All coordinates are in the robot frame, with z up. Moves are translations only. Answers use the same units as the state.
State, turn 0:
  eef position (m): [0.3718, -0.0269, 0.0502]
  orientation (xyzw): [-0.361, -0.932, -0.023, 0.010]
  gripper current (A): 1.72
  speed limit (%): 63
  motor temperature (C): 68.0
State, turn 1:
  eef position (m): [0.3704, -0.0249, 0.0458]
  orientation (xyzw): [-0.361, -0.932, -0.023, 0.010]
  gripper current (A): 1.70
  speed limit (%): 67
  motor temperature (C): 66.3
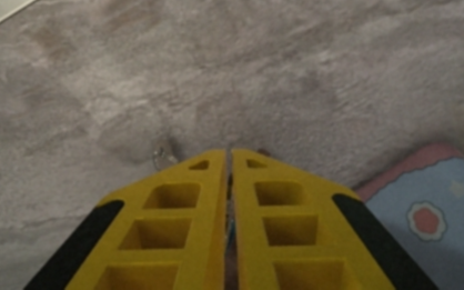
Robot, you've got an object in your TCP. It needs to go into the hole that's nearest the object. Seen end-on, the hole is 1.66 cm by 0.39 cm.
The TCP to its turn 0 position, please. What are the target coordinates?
[0.3718, -0.0269, 0.0502]
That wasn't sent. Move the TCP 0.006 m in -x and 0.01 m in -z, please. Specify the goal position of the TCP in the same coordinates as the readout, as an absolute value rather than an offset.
[0.3644, -0.0249, 0.0358]
